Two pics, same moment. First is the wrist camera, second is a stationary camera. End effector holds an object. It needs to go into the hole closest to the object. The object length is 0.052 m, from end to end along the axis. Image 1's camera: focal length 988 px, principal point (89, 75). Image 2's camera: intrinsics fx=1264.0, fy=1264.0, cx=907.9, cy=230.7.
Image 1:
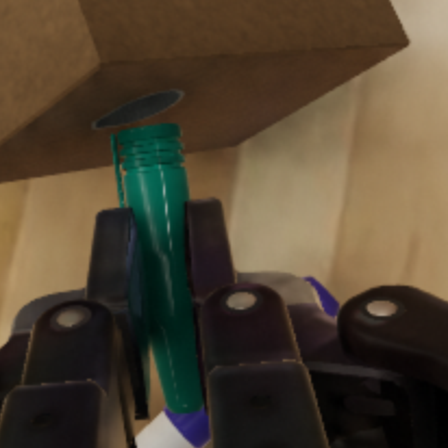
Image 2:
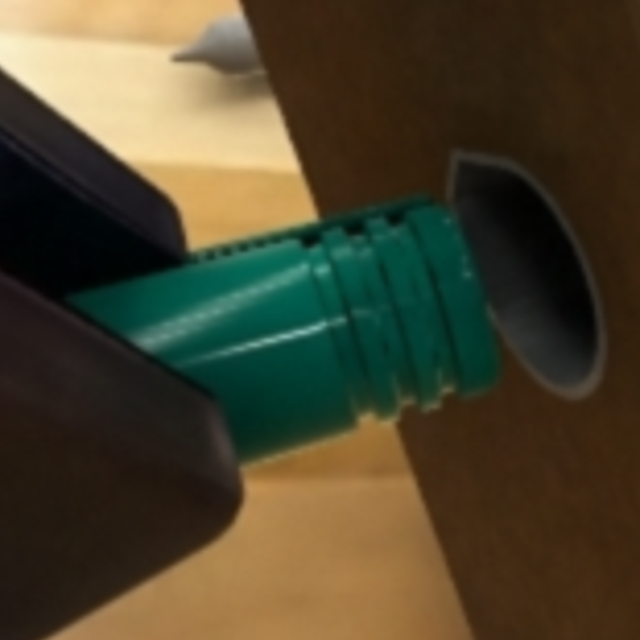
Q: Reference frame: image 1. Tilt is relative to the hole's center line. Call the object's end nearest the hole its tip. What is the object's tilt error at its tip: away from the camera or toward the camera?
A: The tip is off by 9° toward the camera.
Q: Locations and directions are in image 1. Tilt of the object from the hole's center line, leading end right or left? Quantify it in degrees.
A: right, 12°
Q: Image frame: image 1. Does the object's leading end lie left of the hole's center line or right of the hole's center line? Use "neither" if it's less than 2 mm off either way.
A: neither
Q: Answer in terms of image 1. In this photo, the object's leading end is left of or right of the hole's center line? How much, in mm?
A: 0.0 mm
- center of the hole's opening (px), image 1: (137, 110)
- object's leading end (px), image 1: (144, 128)
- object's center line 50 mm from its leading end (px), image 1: (184, 400)
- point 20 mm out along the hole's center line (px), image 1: (175, 208)
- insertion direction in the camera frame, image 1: [-0.33, -0.90, 0.30]
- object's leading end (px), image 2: (468, 285)
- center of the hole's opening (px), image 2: (521, 268)
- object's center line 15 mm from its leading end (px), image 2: (204, 362)
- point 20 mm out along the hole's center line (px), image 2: (193, 391)
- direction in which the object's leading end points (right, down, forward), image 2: [0.85, -0.27, 0.45]
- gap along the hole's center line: 3.8 mm
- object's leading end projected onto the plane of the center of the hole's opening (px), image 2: (522, 265)
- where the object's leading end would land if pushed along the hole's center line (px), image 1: (137, 110)
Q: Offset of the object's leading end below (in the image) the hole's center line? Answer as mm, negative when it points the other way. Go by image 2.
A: -0.1
